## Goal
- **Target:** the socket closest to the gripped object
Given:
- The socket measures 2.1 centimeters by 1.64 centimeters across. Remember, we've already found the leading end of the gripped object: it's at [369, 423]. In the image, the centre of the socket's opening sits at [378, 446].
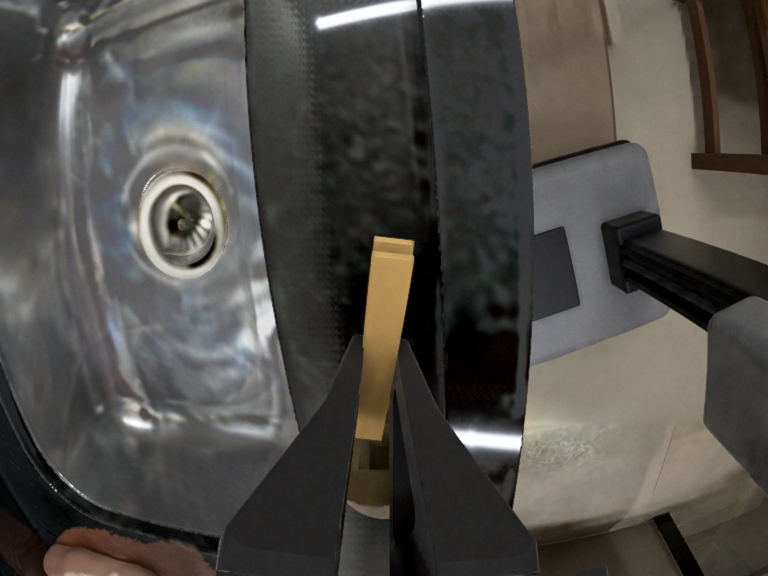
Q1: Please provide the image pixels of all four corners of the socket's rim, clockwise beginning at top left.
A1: [361, 423], [398, 423], [397, 469], [358, 469]
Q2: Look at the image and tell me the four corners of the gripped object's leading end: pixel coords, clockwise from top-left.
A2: [357, 406], [383, 409], [381, 440], [353, 437]
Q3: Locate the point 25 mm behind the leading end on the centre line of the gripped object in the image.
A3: [374, 382]
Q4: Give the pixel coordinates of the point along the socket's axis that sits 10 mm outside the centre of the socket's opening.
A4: [376, 438]
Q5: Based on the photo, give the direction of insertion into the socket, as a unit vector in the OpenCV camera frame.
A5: [0.09, 0.65, 0.76]
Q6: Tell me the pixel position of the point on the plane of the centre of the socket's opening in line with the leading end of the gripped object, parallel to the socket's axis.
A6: [374, 438]
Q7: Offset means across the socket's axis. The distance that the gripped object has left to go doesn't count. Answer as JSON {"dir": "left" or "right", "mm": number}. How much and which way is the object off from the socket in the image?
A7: {"dir": "left", "mm": 0.7}
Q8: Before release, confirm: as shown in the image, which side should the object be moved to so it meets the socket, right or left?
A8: Right
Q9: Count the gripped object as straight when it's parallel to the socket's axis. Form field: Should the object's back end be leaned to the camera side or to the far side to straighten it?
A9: The back end should be leaned 8.9° to the camera side.
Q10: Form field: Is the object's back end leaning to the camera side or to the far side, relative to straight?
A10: The back end leans 8.9° to the far side.
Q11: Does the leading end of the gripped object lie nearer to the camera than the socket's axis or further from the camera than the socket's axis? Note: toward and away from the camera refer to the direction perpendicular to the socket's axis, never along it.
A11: further
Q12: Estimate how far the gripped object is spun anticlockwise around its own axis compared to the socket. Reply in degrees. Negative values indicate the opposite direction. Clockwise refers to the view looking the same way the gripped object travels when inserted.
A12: -1.4
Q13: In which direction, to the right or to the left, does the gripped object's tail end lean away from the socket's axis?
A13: right
